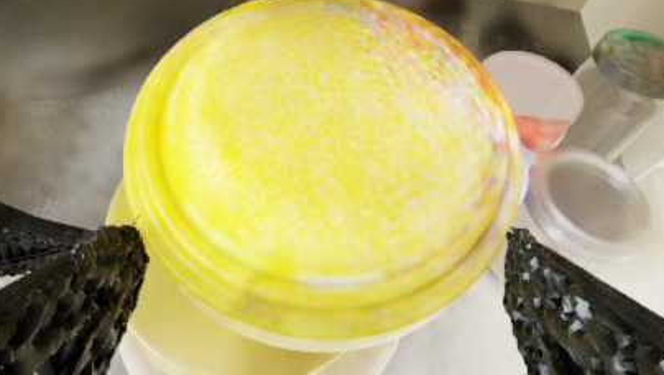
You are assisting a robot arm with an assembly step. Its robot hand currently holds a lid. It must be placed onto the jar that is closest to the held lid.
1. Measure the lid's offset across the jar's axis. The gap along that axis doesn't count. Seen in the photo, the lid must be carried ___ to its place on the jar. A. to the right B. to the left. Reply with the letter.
B

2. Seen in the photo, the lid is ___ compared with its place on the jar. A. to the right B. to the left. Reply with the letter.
A

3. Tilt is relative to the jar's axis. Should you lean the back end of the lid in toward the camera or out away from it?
away

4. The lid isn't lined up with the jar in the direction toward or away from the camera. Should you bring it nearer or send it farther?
Nearer

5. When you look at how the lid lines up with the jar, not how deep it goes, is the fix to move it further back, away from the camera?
No

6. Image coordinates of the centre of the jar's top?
(257,196)

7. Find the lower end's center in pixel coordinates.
(325,140)

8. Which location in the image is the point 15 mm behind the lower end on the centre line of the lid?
(328,115)

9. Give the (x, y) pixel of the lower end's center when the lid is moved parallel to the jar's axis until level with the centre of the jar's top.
(323,173)
